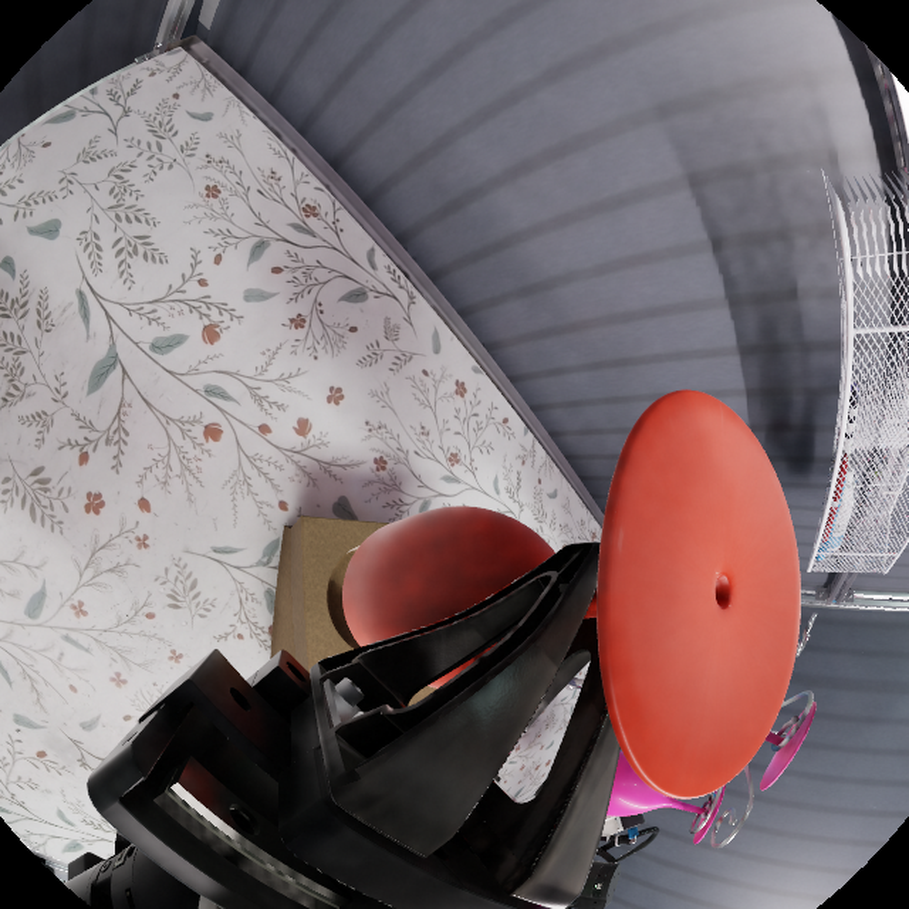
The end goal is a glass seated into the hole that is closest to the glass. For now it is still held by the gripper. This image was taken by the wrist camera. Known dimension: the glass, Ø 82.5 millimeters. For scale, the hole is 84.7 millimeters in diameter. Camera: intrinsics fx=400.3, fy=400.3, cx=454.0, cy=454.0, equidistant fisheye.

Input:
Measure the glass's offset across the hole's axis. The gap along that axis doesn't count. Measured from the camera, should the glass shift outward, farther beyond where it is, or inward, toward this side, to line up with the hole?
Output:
Outward

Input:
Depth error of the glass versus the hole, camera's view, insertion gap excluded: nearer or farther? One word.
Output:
nearer

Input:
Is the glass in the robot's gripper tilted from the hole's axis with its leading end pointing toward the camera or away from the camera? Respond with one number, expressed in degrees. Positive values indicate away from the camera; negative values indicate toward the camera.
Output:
13

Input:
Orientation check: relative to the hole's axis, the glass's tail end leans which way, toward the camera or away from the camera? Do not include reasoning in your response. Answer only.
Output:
toward

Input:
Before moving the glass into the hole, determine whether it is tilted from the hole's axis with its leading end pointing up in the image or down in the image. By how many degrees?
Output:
up, 6°

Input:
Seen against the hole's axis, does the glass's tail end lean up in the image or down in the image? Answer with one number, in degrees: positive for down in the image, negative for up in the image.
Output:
6
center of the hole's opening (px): (384, 599)
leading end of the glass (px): (420, 596)
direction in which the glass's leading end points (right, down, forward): [-0.41, 0.30, 0.86]
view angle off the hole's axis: 26°
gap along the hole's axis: 76.8 mm
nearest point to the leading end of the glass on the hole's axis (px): (443, 583)
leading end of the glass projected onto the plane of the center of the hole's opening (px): (365, 609)
